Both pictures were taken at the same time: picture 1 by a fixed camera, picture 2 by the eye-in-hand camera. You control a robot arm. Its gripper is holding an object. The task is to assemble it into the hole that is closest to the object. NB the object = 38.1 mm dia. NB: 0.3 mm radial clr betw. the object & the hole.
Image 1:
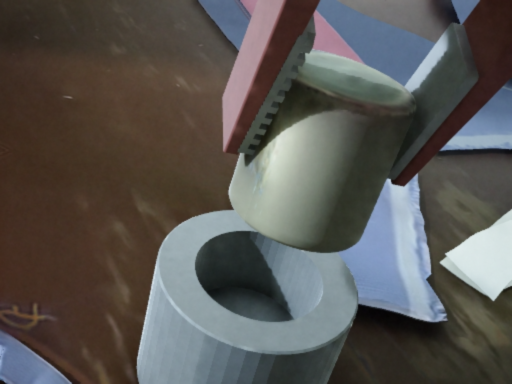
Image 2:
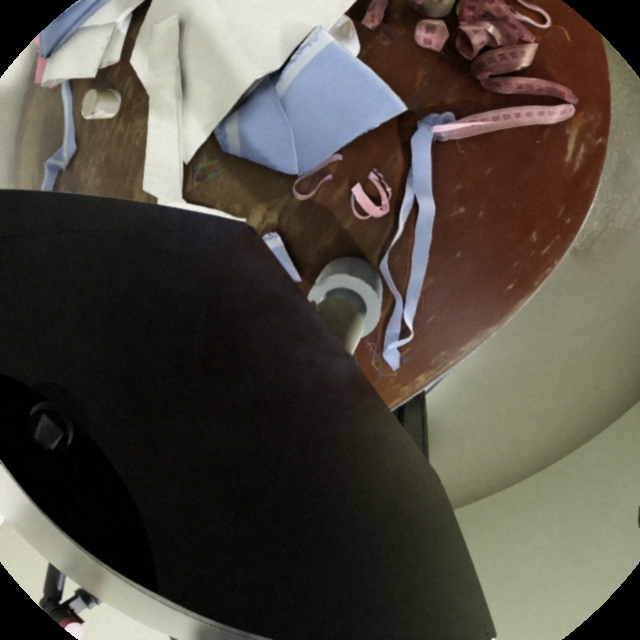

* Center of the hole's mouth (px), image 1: [259, 273]
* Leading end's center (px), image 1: [294, 214]
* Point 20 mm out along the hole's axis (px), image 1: [275, 221]
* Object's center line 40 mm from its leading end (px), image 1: [344, 80]
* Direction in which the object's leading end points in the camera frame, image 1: [-0.29, 0.84, 0.45]
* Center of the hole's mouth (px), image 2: [342, 309]
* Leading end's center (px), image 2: [338, 320]
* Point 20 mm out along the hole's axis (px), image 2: [338, 322]
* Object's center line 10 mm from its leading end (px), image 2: [334, 327]
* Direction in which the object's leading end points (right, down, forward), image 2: [0.36, -0.48, 0.80]
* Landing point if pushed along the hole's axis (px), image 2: [344, 304]
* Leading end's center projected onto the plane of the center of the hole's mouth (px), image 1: [272, 283]

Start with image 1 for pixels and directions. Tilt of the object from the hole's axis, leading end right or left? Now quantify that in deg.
Left, 3 degrees

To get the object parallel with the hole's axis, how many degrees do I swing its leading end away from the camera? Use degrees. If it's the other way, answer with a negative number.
+8

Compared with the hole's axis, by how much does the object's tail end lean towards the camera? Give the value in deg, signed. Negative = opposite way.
-8

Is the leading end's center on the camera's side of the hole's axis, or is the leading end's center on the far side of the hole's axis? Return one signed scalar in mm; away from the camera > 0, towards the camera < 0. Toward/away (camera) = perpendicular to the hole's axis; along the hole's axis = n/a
-2.4

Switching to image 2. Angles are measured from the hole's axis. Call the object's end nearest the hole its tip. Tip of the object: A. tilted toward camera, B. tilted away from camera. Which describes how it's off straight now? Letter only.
A

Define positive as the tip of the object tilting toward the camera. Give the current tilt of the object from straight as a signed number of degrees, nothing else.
2
